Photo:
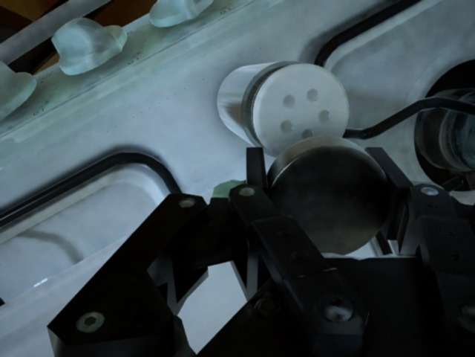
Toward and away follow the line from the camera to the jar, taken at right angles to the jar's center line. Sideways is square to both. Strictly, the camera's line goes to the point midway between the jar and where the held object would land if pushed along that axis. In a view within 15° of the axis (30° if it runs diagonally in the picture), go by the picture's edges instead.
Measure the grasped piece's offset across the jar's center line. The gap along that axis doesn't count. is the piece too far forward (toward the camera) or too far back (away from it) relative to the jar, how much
too far back, 14.3 mm
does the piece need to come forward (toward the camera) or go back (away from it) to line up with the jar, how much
forward, 14.3 mm
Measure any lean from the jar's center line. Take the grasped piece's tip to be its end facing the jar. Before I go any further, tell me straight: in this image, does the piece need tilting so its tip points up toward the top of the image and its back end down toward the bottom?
No
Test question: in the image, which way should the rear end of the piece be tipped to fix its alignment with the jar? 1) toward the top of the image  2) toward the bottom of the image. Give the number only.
1
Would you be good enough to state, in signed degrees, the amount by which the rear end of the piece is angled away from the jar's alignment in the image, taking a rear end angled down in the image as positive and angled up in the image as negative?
+11°
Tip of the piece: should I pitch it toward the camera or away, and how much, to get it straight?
Toward, 6°
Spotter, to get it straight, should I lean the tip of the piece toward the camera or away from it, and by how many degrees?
Toward the camera, 6°
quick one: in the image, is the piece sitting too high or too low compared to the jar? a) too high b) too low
b
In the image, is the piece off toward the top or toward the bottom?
Bottom
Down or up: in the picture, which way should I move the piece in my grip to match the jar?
up
